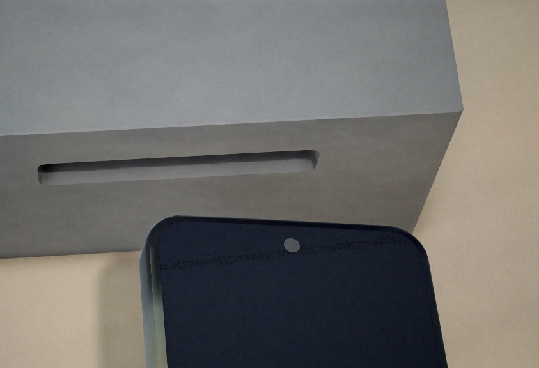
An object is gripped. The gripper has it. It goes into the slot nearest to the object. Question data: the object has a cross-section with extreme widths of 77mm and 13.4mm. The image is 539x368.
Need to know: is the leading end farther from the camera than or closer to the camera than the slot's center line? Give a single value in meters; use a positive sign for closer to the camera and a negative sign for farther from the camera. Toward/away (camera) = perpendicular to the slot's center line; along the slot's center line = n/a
+0.006

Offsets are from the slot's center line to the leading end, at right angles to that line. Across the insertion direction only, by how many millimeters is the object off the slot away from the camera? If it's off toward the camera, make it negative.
-6 mm

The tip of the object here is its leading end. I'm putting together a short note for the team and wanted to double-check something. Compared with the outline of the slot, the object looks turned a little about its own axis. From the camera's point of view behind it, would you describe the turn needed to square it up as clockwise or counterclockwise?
Counterclockwise

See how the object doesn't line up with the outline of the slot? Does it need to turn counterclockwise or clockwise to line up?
counterclockwise

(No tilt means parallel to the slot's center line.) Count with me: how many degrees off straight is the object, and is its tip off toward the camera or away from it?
9.1 degrees, away from the camera.

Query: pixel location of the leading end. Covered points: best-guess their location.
(281,229)

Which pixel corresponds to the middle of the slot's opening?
(178,167)

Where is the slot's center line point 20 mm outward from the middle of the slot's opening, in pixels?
(184,234)

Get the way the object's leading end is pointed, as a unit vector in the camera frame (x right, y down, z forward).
[-0.08, -0.83, 0.55]

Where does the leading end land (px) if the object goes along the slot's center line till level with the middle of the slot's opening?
(273,149)

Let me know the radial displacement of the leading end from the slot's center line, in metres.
0.027 m
